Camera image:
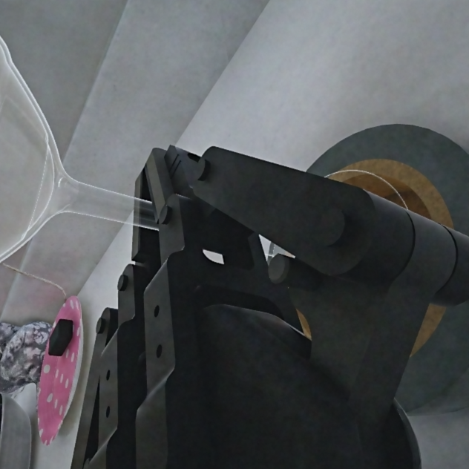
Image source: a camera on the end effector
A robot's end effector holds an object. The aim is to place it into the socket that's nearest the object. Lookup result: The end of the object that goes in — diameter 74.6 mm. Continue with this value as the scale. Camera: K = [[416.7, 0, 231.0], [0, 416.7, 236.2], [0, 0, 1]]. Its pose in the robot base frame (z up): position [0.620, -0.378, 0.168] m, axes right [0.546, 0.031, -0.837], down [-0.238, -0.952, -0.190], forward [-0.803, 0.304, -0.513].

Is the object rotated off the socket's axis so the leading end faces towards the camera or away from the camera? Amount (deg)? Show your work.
Leading end at [333, 259]
50 mm back along its center line: [233, 236]
If it were straight, that would be at [231, 236]
The difference has a component of 2.0 px towards the camera
At about 1.48 px/mm, that's 2.0 / 1.48 = 1.4 mm
Its back end leans asin(1.4 / 50) = 2° that way, so its leading end points away from the camera
Answer: Away, 2°
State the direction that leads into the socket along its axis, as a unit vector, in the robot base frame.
[0.00, 0.00, -1.00]
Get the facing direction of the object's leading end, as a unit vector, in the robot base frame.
[-0.03, 0.01, -1.00]
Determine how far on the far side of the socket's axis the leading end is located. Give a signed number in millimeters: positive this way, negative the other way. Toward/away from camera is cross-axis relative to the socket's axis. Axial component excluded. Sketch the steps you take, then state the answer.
Leading end at [333, 259], socket at [351, 263]
Gap along the axis ≈ 10.7 mm
Pushed straight in, it lands at [351, 263]
Its miss has a component of 0.6 px towards the camera
Scale that way ≈ 1.81 px/mm
Offset = 0.6 / 1.81 = 0.3 mm
Answer: -0.3
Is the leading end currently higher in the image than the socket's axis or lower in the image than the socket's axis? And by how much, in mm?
Lower, 0.3 mm
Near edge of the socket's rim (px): [435, 282]
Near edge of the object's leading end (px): [415, 278]
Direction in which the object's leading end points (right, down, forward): [0.82, 0.19, 0.54]
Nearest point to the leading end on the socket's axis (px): [333, 258]
